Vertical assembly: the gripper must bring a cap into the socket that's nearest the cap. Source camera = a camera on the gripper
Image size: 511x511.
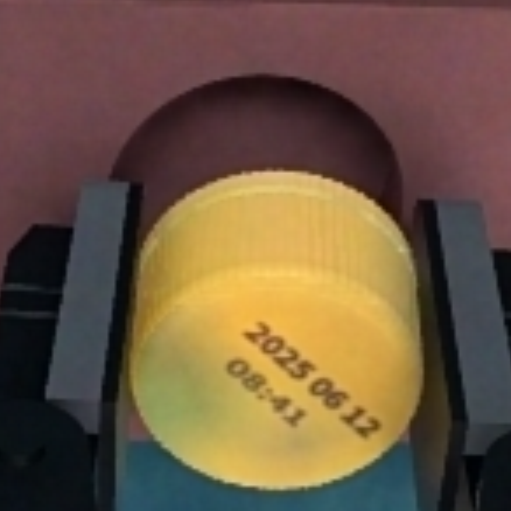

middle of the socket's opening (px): (255, 205)
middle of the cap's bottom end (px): (275, 283)
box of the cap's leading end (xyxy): [136, 169, 415, 388]
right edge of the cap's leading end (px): (416, 271)
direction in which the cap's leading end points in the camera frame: [0.03, -0.51, 0.86]
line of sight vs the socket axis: 34°
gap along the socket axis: 12.9 mm
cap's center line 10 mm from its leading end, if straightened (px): (284, 340)
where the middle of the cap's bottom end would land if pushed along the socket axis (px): (265, 218)
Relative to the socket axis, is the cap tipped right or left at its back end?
left
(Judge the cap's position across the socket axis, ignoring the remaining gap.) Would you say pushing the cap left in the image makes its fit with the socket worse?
No
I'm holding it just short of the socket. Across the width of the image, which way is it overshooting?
To the right.
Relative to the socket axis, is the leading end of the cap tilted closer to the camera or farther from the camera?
closer
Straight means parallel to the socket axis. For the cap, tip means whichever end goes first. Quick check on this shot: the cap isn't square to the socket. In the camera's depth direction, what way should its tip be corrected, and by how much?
Away from the camera, 3°
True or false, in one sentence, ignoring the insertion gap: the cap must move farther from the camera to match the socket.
False, it must not move farther from the camera.
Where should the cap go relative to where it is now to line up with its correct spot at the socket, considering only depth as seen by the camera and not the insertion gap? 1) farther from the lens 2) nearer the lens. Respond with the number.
2
